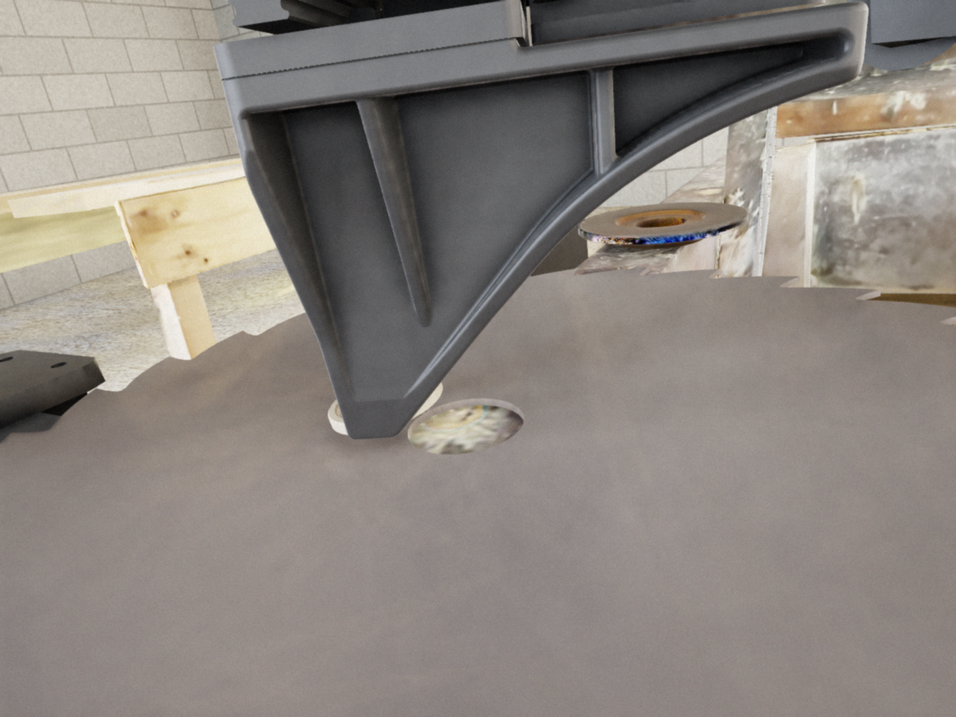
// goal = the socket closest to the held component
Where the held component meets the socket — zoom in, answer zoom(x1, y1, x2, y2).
zoom(240, 220, 630, 610)
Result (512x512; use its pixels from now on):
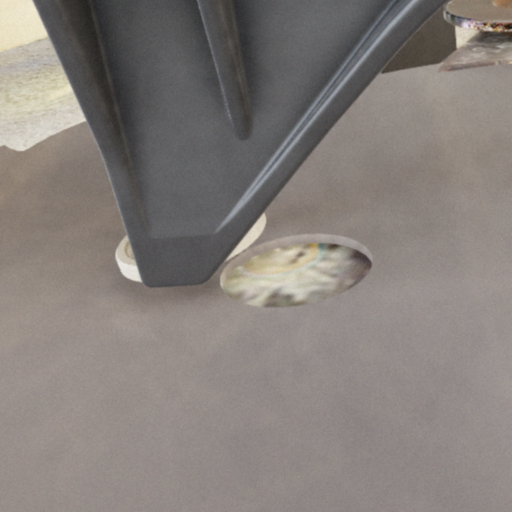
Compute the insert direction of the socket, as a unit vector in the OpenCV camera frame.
[0.14, 0.92, 0.36]
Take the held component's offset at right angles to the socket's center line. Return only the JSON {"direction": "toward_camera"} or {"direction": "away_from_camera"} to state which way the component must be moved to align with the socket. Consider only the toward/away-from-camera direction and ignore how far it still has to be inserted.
{"direction": "toward_camera"}
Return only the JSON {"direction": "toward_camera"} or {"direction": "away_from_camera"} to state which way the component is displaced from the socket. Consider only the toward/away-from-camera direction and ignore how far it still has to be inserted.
{"direction": "away_from_camera"}
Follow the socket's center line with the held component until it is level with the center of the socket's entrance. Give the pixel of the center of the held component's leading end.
(200, 273)
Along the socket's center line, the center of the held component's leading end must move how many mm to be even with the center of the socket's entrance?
7 mm
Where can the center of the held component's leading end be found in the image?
(193, 242)
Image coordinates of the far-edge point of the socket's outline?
(286, 236)
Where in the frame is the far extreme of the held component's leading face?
(192, 214)
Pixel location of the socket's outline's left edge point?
(219, 283)
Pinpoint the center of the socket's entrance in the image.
(295, 267)
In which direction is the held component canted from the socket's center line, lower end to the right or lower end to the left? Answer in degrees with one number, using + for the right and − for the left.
8
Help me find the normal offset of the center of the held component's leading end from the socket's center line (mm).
20 mm
